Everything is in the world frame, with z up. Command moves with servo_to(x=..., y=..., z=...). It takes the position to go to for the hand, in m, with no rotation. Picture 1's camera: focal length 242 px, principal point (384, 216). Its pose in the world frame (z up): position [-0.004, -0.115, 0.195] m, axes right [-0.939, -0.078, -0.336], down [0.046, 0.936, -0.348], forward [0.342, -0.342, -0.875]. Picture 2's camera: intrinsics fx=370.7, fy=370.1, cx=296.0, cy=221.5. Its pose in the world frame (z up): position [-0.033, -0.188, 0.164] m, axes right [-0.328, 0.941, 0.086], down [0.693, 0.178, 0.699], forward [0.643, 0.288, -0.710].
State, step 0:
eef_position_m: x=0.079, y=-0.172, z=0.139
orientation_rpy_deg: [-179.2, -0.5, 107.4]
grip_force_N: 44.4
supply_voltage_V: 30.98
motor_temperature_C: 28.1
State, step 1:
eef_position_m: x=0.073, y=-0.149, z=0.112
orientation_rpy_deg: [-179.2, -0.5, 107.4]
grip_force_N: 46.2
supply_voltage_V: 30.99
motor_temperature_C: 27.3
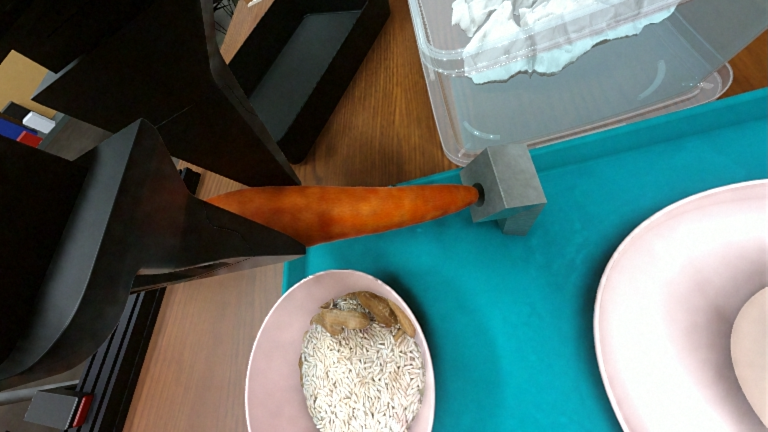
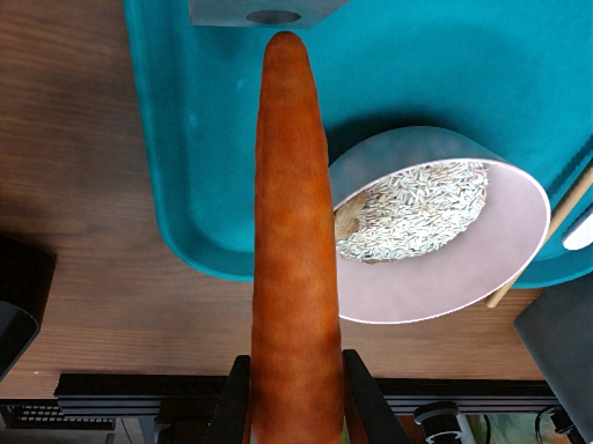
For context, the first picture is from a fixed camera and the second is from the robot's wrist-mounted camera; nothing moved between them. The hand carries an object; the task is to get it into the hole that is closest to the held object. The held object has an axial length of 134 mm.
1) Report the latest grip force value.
46.2 N
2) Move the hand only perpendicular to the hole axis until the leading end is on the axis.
servo_to(x=0.076, y=-0.151, z=0.108)
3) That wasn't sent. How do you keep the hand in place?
servo_to(x=0.073, y=-0.149, z=0.112)
